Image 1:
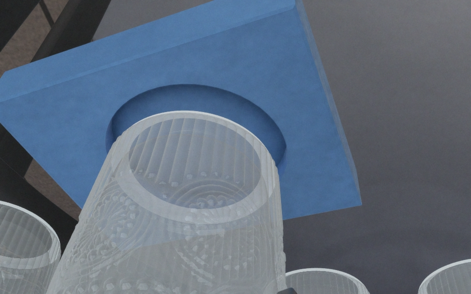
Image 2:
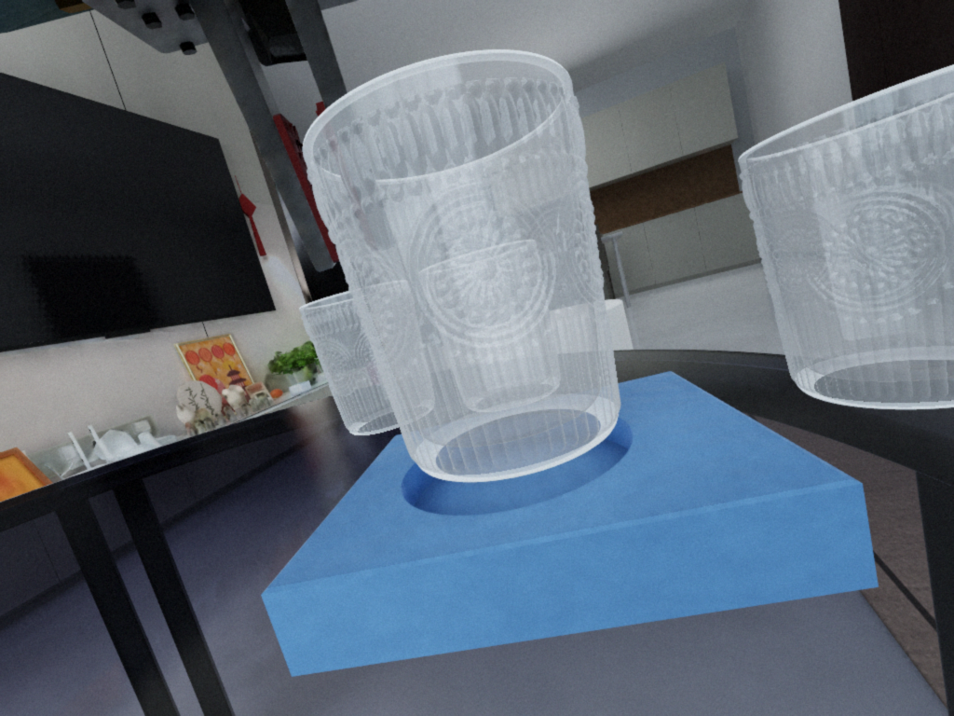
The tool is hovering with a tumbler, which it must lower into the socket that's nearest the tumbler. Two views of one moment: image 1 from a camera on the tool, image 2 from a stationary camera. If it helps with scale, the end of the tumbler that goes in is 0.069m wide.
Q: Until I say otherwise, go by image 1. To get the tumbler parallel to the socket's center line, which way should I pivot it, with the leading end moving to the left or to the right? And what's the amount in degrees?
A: 1° left
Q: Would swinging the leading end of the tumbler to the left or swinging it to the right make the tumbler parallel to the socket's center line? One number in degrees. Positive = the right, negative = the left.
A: -1
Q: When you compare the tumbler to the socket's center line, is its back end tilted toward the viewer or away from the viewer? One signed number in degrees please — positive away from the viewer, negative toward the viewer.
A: 1
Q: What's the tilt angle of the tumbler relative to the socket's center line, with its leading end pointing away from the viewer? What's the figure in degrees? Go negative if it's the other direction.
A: -1
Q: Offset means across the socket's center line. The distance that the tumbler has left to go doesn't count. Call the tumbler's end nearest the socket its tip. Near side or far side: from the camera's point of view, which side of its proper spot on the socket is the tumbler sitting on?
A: Far side
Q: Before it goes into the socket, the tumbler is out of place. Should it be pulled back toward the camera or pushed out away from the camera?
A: Pulled back
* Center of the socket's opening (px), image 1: (196, 157)
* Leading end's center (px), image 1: (194, 167)
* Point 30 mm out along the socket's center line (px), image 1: (186, 215)
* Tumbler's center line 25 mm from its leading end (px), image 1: (186, 217)
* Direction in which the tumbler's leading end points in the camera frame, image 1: [0.07, -0.70, 0.71]
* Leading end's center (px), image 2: (516, 438)
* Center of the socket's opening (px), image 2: (513, 450)
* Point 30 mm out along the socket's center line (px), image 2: (488, 361)
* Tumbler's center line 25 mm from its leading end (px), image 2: (497, 364)
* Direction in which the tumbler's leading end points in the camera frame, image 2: [0.25, 0.96, 0.13]
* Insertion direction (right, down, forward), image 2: [0.26, 0.96, 0.14]
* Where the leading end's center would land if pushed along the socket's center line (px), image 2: (518, 446)
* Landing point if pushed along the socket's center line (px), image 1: (195, 162)
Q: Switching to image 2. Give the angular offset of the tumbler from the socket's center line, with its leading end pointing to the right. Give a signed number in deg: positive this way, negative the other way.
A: -1
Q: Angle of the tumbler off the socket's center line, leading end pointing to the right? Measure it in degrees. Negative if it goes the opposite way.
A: -1
